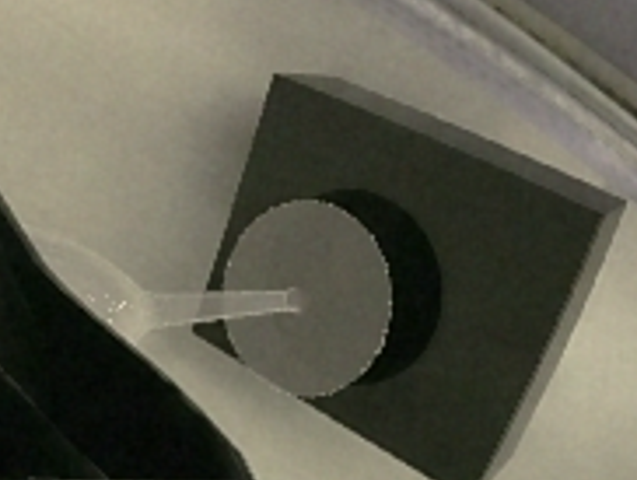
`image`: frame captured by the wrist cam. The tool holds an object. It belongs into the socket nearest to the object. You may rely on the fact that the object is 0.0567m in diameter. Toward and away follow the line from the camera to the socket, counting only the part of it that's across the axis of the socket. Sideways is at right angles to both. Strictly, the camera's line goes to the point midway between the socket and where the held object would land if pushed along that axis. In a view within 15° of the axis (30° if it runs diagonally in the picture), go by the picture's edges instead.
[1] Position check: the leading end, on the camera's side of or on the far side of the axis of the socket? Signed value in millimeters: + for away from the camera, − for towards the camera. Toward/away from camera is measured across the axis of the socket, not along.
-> +11.6
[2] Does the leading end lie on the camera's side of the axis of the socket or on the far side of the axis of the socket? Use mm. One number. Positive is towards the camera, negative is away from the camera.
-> -11.6
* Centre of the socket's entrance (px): (350, 288)
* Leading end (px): (304, 298)
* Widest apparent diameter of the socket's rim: 197 px
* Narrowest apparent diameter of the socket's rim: 173 px
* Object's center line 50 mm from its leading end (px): (203, 307)
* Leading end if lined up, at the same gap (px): (339, 292)
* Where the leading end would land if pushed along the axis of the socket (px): (315, 294)
